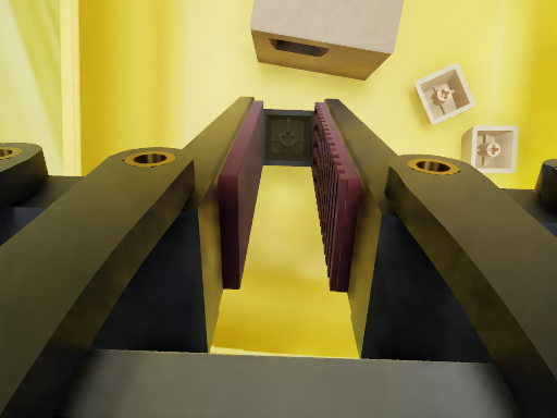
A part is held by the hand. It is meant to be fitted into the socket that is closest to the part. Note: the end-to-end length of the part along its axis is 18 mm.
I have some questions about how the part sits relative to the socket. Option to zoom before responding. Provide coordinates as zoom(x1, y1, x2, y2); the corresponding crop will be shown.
zoom(190, 0, 380, 190)
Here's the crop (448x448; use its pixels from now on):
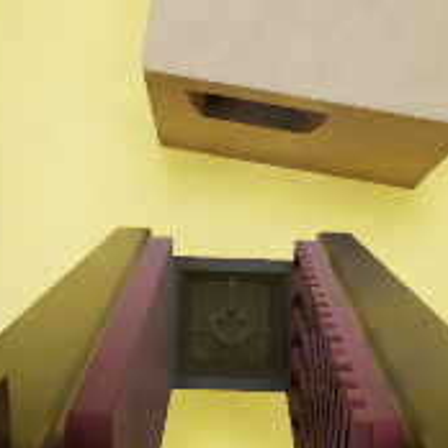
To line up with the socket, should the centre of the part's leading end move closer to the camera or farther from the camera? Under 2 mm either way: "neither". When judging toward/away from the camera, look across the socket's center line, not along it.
neither
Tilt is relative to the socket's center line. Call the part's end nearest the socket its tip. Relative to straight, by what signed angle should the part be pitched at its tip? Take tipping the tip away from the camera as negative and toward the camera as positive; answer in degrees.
+5°
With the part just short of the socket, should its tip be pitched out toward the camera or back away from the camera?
Out toward the camera
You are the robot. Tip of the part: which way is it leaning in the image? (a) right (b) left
b
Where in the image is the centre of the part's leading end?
x=232, y=263
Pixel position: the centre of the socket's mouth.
x=255, y=114
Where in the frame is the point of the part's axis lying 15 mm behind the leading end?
x=229, y=370
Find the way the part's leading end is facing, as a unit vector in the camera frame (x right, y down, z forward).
[0.03, -1.00, -0.03]
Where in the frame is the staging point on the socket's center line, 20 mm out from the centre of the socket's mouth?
x=231, y=259
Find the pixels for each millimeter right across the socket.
7.2
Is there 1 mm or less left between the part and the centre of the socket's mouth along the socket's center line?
no
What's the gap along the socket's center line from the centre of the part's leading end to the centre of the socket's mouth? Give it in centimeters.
2.06 cm
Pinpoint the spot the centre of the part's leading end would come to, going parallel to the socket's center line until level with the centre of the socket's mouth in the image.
x=258, y=113
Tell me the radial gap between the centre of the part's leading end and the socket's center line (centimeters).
0.07 cm
